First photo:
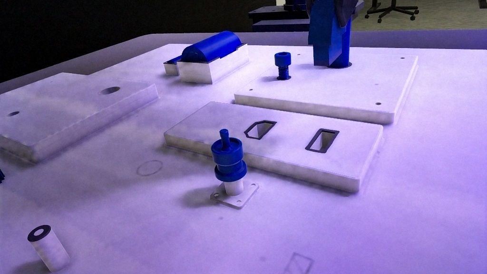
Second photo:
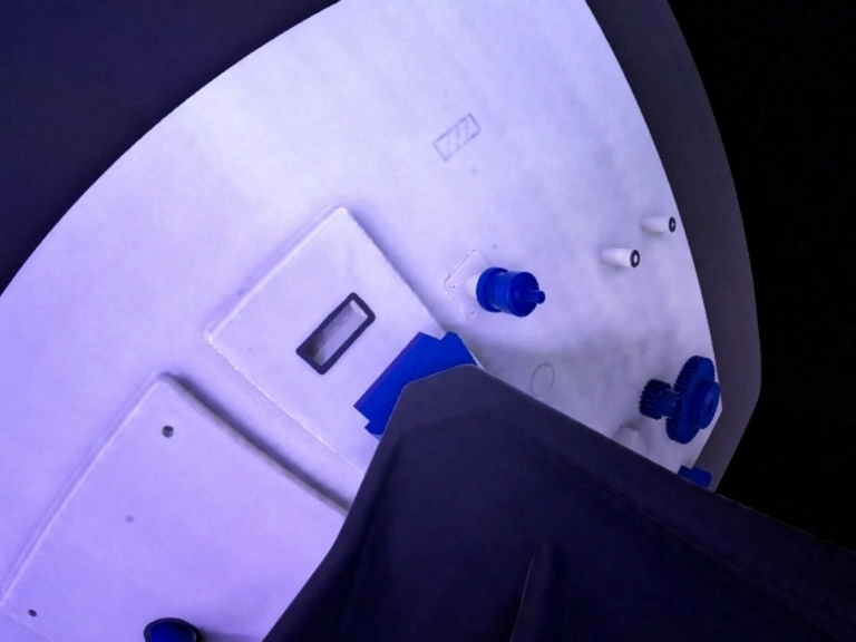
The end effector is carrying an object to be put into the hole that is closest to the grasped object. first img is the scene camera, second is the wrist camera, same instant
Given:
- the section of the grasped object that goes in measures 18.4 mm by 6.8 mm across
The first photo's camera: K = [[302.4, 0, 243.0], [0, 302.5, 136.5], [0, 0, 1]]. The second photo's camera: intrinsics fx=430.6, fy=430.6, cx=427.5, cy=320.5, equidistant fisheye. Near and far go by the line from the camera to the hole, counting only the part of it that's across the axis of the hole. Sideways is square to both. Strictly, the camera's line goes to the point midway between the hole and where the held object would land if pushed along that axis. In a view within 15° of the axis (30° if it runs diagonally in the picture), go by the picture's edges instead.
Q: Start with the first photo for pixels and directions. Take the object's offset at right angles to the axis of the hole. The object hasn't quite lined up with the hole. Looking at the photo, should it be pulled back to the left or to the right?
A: It should be pulled back to the left.
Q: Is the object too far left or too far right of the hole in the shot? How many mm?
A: Right, 2.5 mm
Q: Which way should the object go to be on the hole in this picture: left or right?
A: left
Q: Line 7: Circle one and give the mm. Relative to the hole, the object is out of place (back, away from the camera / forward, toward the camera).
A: Back, away from the camera, 1.4 mm
